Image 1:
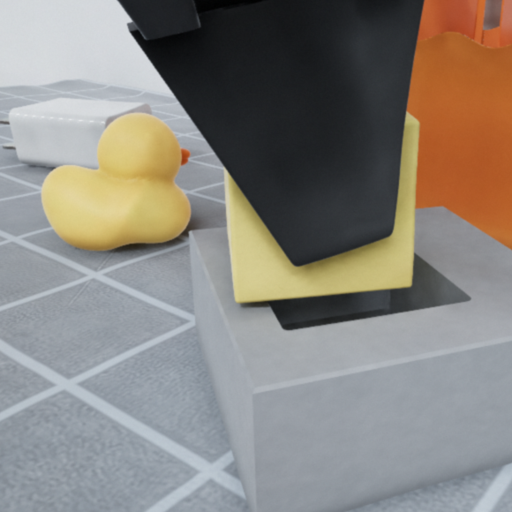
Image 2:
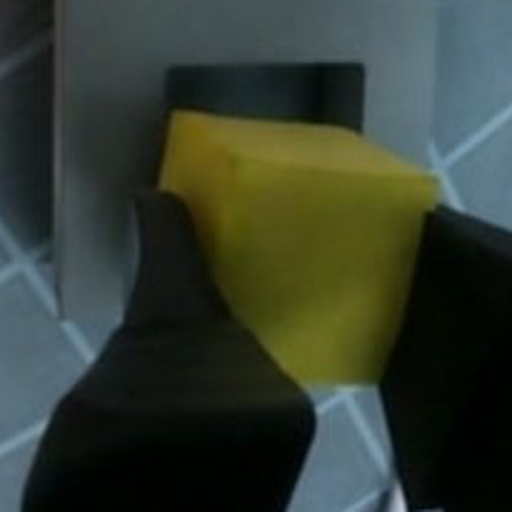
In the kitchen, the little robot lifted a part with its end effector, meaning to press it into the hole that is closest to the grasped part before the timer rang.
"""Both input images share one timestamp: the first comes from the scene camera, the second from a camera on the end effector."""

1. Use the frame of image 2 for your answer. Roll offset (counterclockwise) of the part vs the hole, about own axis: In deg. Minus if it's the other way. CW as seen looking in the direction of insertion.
-8

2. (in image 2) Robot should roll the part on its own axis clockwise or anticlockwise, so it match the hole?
anticlockwise

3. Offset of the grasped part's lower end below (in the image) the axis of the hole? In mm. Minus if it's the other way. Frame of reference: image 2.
7.0

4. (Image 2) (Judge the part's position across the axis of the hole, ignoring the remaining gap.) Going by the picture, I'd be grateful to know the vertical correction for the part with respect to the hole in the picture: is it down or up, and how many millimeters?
Up, 7.0 mm

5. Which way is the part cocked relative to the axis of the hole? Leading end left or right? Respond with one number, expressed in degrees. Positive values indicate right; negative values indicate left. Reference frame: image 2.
-2

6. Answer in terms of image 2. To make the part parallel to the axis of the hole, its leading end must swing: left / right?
right

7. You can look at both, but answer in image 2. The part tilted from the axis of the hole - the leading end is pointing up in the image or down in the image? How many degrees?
up, 1°

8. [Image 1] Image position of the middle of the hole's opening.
(349, 274)

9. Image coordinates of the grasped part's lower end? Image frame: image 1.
(313, 260)

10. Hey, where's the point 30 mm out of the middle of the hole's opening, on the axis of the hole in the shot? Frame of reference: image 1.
(353, 140)

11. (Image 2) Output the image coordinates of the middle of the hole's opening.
(264, 170)

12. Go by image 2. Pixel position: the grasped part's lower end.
(243, 211)

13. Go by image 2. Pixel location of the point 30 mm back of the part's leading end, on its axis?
(302, 270)

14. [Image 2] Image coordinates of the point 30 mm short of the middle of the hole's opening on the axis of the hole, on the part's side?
(323, 215)

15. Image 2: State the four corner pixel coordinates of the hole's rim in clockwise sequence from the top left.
(164, 61), (366, 62), (350, 267), (156, 276)

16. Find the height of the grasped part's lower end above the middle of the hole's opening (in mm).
2.5 mm

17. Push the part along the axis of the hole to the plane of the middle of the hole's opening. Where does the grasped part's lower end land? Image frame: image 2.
(239, 207)

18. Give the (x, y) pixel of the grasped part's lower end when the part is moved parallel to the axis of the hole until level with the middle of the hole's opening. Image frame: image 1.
(313, 270)
